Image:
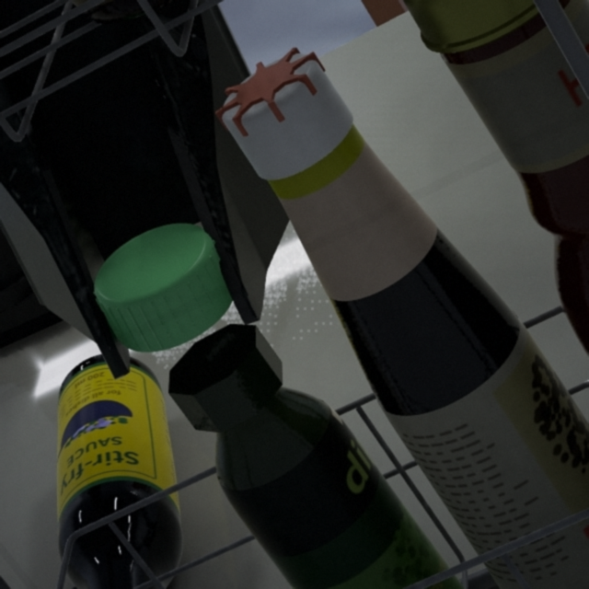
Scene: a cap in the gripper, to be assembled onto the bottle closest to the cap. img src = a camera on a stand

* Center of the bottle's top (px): (211, 358)
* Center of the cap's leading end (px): (177, 310)
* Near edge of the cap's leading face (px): (196, 338)
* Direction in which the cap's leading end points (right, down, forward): [0.38, 0.76, 0.52]
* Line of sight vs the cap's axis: 60°
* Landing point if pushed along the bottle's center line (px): (210, 357)
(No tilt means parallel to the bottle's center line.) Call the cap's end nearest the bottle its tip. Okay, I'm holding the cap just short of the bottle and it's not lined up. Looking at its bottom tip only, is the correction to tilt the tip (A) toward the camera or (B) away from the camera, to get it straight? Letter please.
A
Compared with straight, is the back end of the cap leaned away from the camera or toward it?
Toward the camera
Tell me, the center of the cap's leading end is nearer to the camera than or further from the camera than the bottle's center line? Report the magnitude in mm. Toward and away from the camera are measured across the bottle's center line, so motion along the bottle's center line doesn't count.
Further, 0.9 mm
